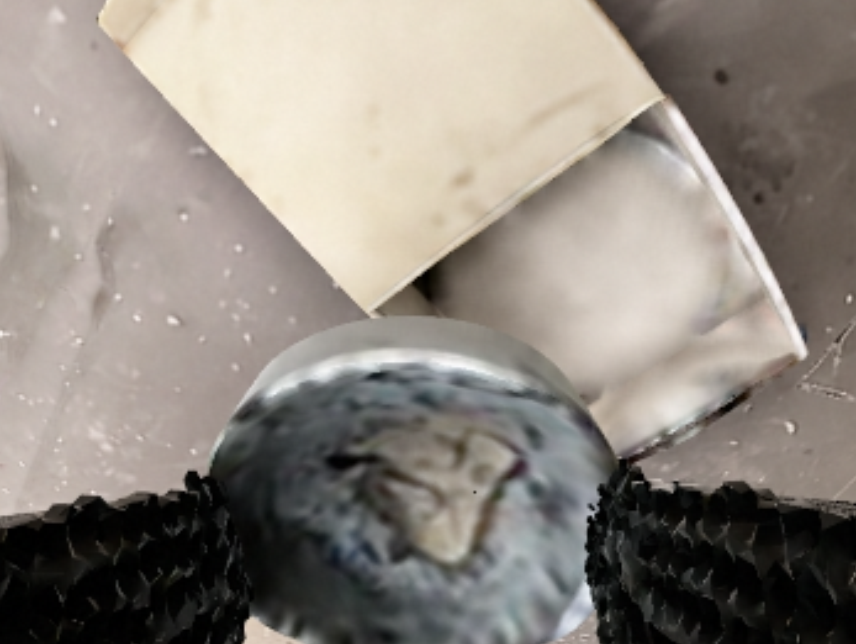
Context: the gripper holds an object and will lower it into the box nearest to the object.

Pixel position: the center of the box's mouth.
[608, 327]

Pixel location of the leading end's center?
[421, 472]

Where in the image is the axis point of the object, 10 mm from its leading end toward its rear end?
[421, 525]

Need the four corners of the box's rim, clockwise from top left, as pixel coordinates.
[372, 307], [659, 101], [804, 354], [565, 489]

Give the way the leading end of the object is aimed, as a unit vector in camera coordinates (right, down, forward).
[0.02, -0.65, 0.76]

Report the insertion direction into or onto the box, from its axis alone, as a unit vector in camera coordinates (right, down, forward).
[0.01, -0.73, 0.68]

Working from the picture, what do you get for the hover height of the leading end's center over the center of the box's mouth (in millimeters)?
24.3 mm

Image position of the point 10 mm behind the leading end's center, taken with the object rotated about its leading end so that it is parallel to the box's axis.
[421, 531]

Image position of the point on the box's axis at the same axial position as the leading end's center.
[647, 433]

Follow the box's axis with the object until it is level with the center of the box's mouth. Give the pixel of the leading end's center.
[419, 361]

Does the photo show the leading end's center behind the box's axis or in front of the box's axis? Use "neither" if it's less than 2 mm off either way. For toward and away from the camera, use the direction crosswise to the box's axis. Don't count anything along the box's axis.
neither

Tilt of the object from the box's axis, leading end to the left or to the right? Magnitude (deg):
Left, 1°

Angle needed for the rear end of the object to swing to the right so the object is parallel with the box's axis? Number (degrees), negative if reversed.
-1

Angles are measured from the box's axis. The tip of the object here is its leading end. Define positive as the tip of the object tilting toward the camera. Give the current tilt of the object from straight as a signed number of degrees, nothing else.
-6
